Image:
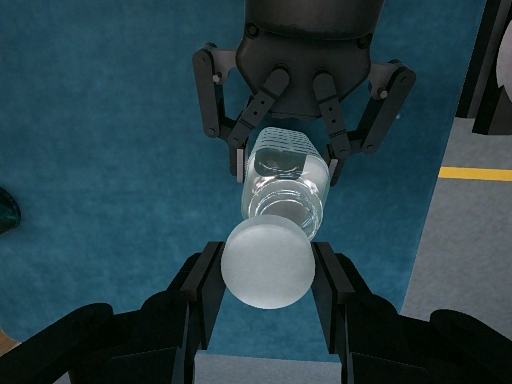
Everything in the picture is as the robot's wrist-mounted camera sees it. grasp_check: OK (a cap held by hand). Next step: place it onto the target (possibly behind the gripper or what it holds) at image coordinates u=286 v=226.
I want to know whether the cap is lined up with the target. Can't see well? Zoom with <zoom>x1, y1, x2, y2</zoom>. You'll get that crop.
<zoom>190, 140, 370, 320</zoom>
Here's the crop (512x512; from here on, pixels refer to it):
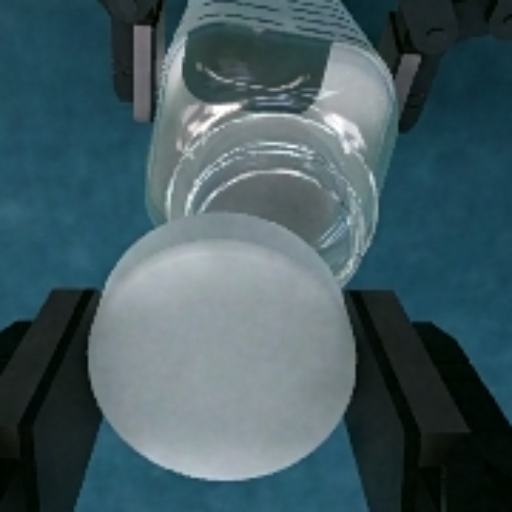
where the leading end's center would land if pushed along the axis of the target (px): [225, 245]
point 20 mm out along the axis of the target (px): [278, 307]
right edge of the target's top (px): [360, 245]
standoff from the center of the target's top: 26.0 mm
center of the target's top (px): [273, 245]
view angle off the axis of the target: 30.0 deg
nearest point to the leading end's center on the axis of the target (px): [280, 329]
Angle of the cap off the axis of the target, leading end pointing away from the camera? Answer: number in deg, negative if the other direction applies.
+7.3
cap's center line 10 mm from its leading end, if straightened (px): [219, 370]
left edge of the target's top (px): [188, 246]
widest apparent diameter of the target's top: 171 px
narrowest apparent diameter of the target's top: 146 px
